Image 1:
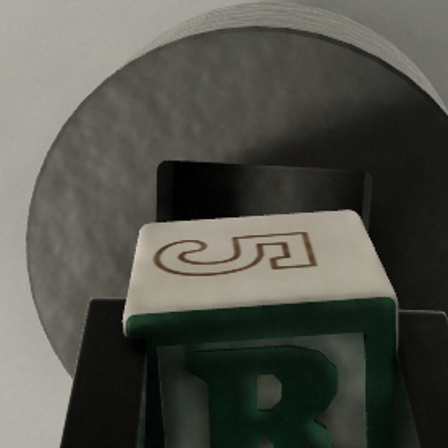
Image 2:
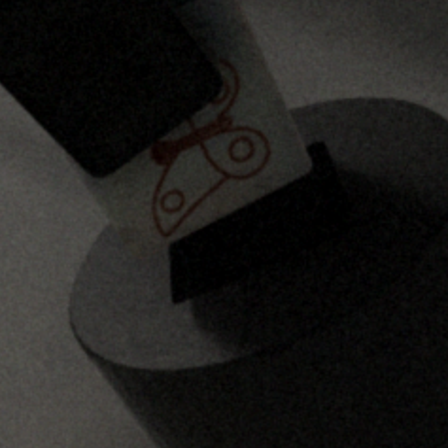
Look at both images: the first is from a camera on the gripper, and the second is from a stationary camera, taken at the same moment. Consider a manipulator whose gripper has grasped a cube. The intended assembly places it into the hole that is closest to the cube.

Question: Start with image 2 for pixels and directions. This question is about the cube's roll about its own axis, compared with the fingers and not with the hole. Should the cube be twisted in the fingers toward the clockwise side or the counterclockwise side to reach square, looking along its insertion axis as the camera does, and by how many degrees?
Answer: the clockwise side, 6 degrees
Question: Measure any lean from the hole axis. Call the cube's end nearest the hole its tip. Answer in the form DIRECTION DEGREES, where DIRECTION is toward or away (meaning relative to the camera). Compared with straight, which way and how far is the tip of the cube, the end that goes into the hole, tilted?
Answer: away 6
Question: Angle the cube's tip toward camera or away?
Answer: toward
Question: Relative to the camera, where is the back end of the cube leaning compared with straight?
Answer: Toward the camera
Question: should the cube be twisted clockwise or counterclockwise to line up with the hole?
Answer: clockwise
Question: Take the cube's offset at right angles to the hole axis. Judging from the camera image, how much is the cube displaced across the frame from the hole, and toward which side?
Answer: 3 mm toward the left
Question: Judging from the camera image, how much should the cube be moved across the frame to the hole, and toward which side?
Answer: 3 mm toward the right
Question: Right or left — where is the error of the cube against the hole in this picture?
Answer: Left
